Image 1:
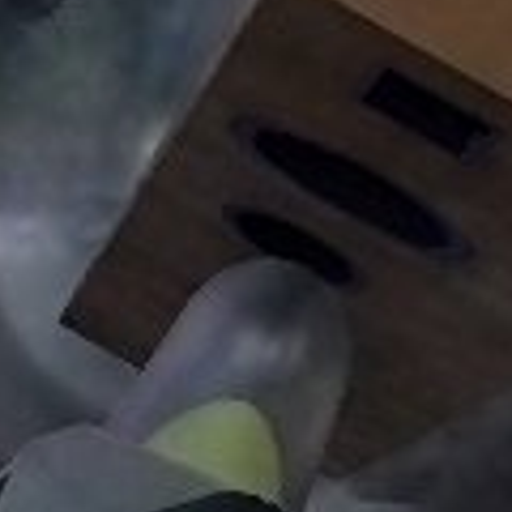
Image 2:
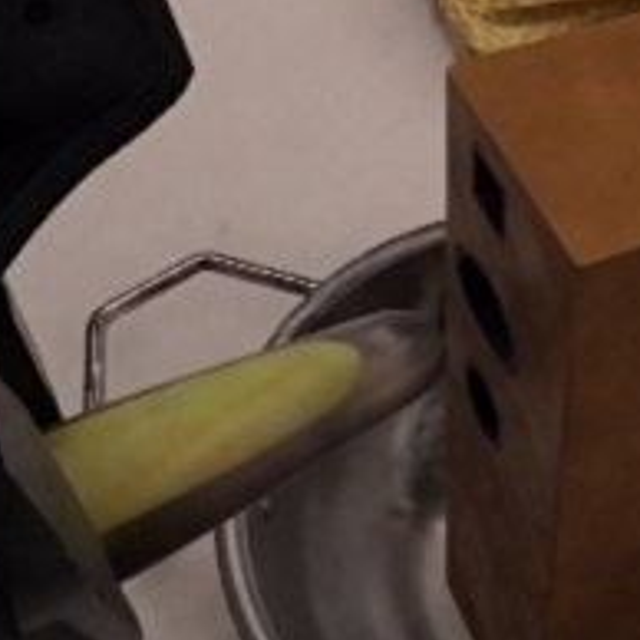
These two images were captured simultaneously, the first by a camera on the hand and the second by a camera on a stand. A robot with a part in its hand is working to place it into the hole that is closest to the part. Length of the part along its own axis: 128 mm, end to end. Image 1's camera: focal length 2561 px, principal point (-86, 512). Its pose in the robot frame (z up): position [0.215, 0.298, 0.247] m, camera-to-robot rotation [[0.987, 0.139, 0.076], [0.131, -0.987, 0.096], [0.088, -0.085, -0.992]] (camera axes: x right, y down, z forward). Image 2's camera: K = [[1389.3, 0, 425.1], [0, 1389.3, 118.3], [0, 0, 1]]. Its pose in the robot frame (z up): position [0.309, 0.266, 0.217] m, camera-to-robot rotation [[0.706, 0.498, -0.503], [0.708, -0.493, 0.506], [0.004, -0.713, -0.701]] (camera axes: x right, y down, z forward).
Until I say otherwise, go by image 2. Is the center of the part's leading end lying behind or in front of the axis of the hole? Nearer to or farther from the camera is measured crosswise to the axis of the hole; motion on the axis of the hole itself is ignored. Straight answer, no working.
Behind
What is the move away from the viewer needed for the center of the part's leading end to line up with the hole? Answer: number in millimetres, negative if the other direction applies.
-2
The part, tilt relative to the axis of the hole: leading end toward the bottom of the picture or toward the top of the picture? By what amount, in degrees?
5° up
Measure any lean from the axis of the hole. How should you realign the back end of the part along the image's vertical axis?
Tilt it up
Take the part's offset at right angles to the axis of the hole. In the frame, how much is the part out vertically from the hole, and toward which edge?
1 mm, toward the bottom edge
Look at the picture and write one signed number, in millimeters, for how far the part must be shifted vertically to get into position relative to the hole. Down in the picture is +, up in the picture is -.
-1 mm
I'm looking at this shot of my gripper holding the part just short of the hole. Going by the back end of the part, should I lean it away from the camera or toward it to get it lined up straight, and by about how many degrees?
Toward the camera, 4°
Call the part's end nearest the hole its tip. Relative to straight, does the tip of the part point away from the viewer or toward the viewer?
toward
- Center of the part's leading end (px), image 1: (308, 265)
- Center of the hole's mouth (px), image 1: (352, 188)
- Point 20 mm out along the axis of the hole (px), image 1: (190, 476)
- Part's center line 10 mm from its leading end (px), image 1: (230, 411)
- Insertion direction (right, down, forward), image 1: [0.50, -0.86, 0.12]
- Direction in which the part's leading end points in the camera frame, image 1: [0.47, -0.88, 0.01]
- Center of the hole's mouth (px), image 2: (485, 307)
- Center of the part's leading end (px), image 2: (444, 334)
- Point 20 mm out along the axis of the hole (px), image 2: (307, 366)
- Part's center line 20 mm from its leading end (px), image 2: (269, 411)
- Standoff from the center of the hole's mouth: 5 mm
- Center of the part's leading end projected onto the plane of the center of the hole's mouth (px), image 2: (485, 320)
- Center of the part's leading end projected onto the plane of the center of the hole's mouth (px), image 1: (346, 197)
